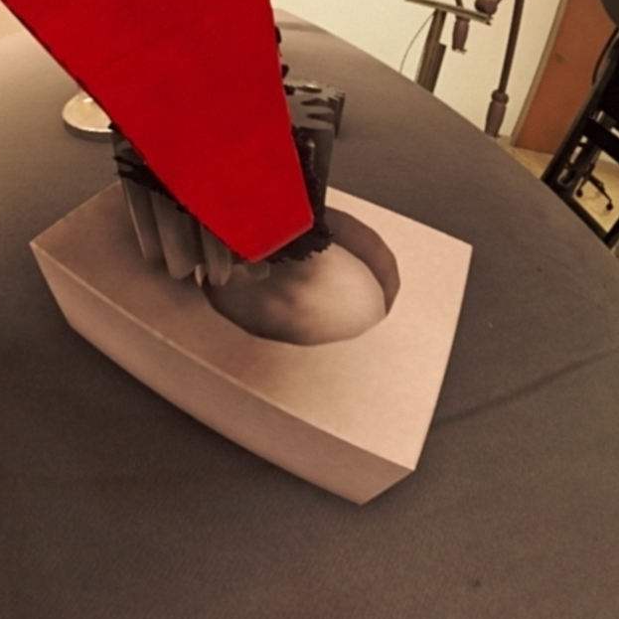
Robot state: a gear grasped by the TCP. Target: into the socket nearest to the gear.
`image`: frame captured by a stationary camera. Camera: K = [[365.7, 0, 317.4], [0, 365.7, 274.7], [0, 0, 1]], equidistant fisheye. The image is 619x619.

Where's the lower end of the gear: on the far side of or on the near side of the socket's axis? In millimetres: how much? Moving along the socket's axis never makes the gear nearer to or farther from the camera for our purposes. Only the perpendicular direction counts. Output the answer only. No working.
Far side, 9.9 mm
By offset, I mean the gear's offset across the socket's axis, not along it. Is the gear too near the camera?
No
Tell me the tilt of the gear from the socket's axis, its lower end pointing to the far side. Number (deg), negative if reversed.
+1.1
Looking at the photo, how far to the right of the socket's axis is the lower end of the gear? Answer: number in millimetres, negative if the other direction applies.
-16.1
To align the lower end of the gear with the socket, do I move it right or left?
Right
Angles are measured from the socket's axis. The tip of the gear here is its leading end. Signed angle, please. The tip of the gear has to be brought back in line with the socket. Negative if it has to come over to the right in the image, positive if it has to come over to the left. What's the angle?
3.0°
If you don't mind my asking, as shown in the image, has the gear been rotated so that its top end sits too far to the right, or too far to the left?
Its top end sits 3.0° too far to the left.
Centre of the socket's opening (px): (299, 258)
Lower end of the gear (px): (228, 216)
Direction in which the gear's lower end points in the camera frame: [-0.10, 0.69, 0.72]
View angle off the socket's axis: 47.7°
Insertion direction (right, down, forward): [-0.15, 0.70, 0.70]
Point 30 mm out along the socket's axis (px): (321, 124)
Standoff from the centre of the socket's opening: 2.5 mm
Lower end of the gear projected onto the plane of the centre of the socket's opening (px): (228, 225)
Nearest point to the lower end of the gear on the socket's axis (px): (301, 249)
